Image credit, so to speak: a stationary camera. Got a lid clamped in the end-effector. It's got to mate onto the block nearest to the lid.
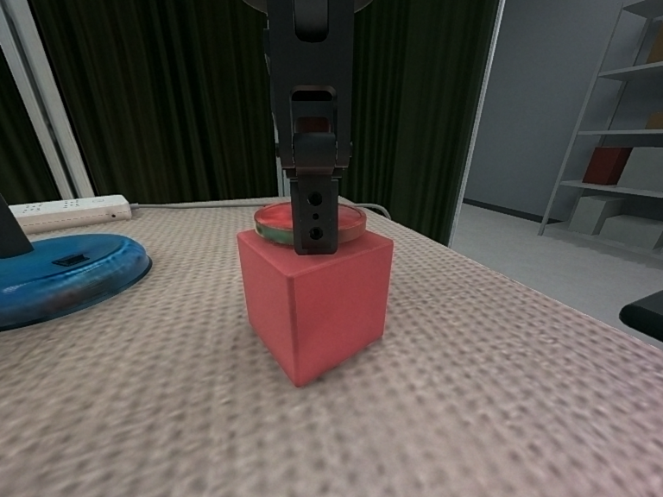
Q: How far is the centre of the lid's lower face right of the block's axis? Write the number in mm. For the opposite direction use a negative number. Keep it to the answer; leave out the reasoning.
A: -1

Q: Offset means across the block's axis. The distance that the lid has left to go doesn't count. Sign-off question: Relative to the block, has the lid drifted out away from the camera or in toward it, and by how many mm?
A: Out away from the camera, 13 mm

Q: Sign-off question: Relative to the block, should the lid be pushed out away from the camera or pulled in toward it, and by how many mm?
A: In toward the camera, 13 mm

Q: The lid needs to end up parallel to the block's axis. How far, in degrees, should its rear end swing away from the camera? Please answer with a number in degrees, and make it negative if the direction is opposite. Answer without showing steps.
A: 0

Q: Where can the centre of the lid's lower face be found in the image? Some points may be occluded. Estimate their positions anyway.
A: (311, 225)

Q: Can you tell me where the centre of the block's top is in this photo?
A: (312, 235)

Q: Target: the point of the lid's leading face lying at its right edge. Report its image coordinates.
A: (364, 225)

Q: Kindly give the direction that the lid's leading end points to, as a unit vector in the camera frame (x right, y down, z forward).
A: [-0.03, 0.92, 0.39]

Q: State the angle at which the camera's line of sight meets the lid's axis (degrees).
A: 72

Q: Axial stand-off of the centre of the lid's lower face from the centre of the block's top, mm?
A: 2 mm

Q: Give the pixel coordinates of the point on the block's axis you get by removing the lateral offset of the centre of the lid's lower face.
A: (312, 231)

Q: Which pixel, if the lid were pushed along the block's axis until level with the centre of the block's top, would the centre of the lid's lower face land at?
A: (311, 228)
